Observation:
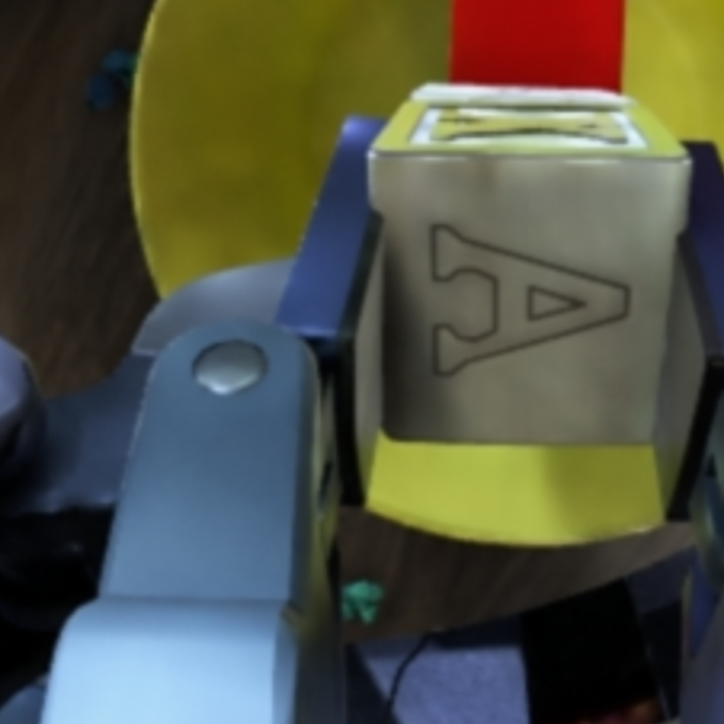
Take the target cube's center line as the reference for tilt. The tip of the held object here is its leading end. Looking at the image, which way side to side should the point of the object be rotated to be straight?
Left
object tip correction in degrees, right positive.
-3
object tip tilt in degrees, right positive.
3
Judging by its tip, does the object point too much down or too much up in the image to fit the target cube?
up
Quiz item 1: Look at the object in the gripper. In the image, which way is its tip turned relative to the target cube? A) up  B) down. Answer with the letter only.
A
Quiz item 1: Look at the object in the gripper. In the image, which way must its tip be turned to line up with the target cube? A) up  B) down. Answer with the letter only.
B
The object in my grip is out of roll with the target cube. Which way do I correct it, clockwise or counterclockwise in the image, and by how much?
Clockwise, by 2°.
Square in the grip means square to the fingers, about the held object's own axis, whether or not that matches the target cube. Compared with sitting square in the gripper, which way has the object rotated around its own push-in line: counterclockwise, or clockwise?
It has rotated counterclockwise, by 3 degrees.
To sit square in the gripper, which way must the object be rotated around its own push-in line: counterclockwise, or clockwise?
It must be rotated clockwise, by 3 degrees.
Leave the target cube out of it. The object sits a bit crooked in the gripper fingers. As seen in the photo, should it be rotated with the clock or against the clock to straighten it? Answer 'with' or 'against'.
with
